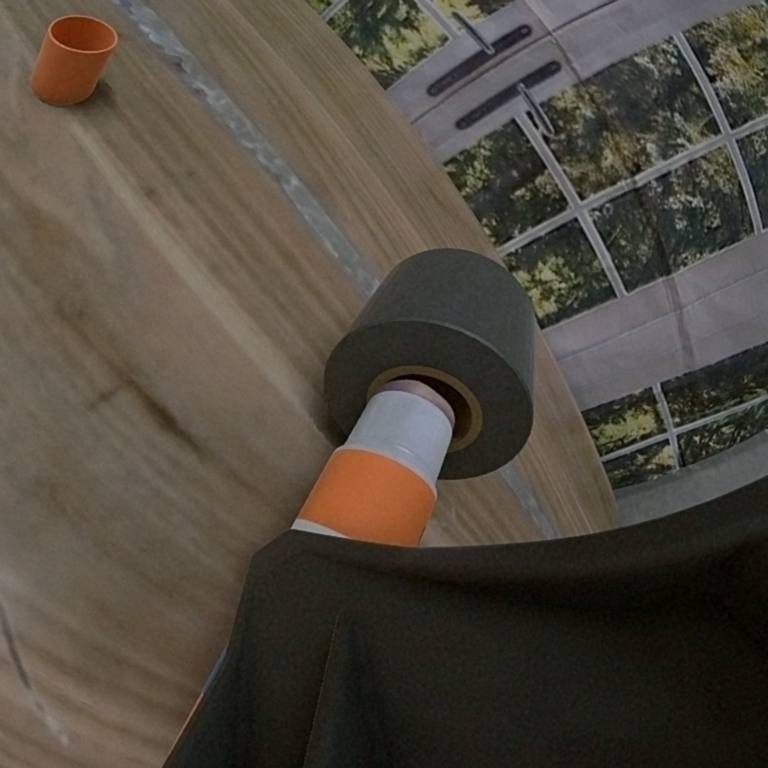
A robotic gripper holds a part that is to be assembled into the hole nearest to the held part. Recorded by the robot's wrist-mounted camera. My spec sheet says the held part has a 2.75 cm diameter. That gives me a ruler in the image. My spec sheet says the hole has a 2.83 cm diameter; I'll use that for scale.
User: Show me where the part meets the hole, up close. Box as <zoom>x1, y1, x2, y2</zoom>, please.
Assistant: <zoom>250, 290, 520, 560</zoom>
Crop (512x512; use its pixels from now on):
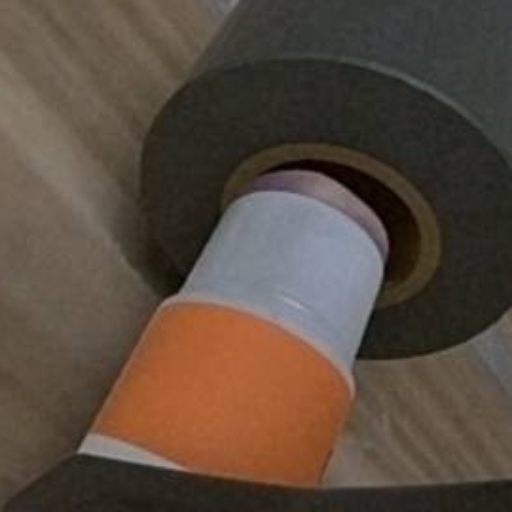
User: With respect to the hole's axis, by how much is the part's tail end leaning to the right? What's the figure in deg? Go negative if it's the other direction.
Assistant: -3
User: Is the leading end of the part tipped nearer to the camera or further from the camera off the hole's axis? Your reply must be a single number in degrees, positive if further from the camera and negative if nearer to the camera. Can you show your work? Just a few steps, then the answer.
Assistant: If it were straight, the part would be seen about 46° from end-on
It's seen about 53° from end-on
Its tail end leans 53 - 46 = 7° further from the camera, so its leading end points nearer to the camera
Answer: -7
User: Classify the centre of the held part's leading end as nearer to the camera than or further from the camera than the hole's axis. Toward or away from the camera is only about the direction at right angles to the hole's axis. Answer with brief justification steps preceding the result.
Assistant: Leading end at (314, 220), hole at (328, 234)
Gap along the axis ≈ 1.0 mm
Pushed straight in, it lands at (316, 216)
Its miss has a component of 13.0 px nearer to the camera
Scale that way ≈ 4.72 px/mm
Offset = 13.0 / 4.72 = 2.8 mm
Answer: nearer
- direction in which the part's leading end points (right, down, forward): [0.37, -0.70, 0.61]
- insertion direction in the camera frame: [0.31, -0.63, 0.71]
